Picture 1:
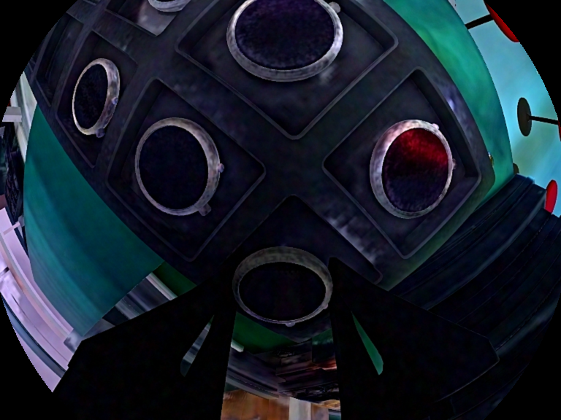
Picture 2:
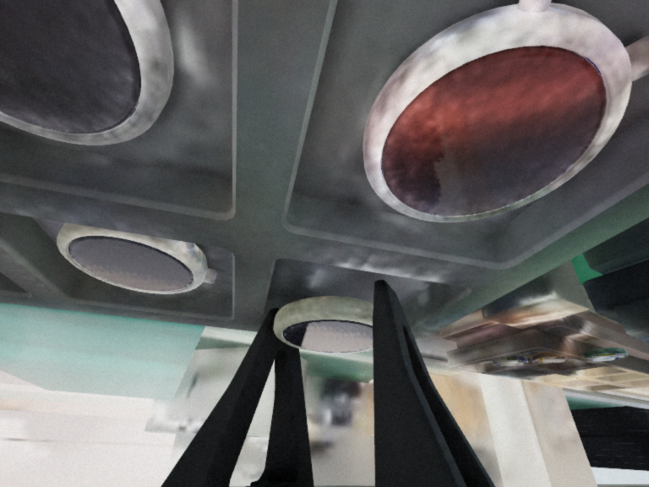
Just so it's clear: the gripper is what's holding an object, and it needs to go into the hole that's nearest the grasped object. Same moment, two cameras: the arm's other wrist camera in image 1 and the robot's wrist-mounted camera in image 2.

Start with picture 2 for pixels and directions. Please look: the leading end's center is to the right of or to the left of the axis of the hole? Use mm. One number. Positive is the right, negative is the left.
-6
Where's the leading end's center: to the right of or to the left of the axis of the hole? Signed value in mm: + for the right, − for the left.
-6
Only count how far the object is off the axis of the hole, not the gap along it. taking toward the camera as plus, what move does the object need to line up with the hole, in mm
+3 mm
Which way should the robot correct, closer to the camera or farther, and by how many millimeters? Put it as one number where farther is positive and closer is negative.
-3 mm
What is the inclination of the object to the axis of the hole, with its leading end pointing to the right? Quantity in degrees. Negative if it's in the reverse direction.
-1
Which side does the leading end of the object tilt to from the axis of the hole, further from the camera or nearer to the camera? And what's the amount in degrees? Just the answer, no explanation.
Further, 1 degree
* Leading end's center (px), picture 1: (282, 284)
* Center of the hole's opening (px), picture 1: (297, 281)
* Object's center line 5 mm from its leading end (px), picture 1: (282, 291)
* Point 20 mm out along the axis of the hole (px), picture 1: (298, 314)
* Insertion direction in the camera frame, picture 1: [0.06, -0.38, 0.92]
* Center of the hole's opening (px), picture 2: (350, 309)
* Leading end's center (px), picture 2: (333, 317)
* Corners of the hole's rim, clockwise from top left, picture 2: (274, 256), (476, 289), (393, 340), (259, 324)
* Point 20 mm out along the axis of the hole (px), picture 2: (350, 364)
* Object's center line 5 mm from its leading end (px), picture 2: (333, 329)
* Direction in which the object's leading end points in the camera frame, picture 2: [0.03, -0.82, 0.57]
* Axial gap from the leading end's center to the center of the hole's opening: 2 mm
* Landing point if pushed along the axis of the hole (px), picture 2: (333, 312)
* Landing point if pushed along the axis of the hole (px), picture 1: (282, 281)
